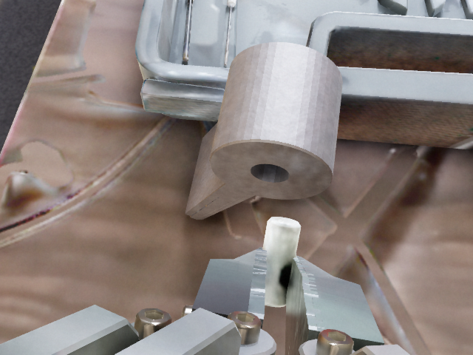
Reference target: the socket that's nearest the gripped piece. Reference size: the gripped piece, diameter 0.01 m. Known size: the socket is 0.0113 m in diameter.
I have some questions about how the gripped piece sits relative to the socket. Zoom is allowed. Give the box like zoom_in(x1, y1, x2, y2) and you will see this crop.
zoom_in(200, 120, 420, 340)
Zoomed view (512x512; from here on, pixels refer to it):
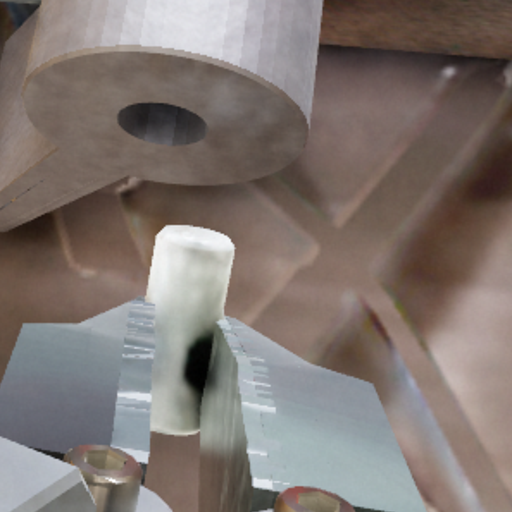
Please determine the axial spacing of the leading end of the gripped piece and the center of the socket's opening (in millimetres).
16.3 mm
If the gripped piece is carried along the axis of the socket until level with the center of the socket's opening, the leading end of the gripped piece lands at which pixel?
(215, 108)
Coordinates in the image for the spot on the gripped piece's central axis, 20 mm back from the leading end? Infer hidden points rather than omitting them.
(167, 400)
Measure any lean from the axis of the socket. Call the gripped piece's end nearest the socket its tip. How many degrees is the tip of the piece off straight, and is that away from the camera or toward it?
33.9°, toward the camera
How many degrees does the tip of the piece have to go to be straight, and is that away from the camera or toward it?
33.9°, away from the camera
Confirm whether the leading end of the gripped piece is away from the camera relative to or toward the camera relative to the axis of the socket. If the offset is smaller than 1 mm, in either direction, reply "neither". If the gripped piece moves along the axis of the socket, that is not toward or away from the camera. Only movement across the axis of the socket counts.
toward
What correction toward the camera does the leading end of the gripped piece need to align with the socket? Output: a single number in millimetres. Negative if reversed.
-6.4
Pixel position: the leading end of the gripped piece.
(197, 233)
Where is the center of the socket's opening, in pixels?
(162, 124)
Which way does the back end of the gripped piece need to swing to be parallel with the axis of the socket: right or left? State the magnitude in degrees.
right, 1.2°
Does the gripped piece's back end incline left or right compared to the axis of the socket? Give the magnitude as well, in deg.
left, 1.2°
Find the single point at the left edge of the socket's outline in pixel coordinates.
(116, 117)
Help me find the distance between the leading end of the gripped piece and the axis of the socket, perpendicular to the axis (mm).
8.8 mm
